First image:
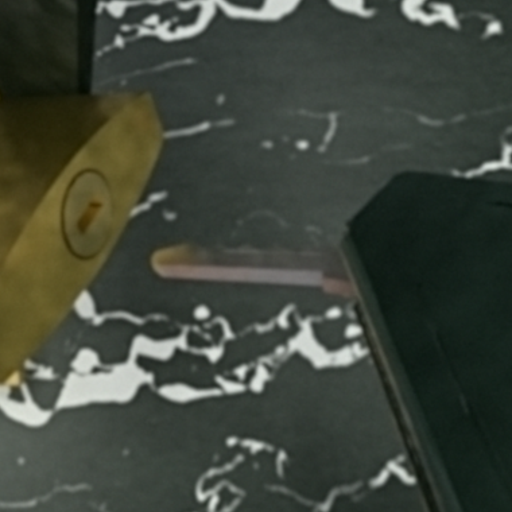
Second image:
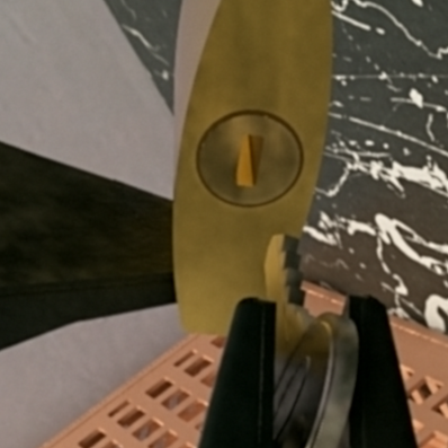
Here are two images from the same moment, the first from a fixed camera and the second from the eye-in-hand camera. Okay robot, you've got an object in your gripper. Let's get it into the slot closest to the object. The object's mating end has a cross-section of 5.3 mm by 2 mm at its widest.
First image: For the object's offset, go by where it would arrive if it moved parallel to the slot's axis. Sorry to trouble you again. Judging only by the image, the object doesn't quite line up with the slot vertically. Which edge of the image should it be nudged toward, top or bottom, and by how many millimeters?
Top, 5 mm

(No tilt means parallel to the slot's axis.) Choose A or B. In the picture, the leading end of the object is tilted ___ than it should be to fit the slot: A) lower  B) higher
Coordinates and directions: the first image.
A

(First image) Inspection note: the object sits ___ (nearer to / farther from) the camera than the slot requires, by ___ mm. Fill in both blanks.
Nearer to, 1 mm

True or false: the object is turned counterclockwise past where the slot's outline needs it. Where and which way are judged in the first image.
False

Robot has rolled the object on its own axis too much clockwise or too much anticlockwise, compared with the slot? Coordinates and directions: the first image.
clockwise

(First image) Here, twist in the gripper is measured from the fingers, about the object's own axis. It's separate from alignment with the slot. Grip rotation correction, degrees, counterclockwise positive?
+11.7°

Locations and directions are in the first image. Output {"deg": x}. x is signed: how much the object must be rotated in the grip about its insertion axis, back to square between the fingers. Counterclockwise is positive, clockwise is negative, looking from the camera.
{"deg": 11.7}

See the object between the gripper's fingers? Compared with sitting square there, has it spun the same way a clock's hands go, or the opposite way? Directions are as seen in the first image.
It has spun the same way as a clock's hands, by 11.7°.
